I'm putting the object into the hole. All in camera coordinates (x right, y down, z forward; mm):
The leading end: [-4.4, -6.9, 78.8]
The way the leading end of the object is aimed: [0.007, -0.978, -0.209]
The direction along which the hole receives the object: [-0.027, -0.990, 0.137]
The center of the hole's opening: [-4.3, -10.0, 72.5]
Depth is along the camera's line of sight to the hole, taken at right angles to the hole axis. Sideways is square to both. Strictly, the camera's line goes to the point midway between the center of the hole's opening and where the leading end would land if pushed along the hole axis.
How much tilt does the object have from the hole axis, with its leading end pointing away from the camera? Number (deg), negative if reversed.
-20
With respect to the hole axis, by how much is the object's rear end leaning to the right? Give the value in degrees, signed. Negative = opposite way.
-1
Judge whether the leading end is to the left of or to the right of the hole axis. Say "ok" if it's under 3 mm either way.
ok
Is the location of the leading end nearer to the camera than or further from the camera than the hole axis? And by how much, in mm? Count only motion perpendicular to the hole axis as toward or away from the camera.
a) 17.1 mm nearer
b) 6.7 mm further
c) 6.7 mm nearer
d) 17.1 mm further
b
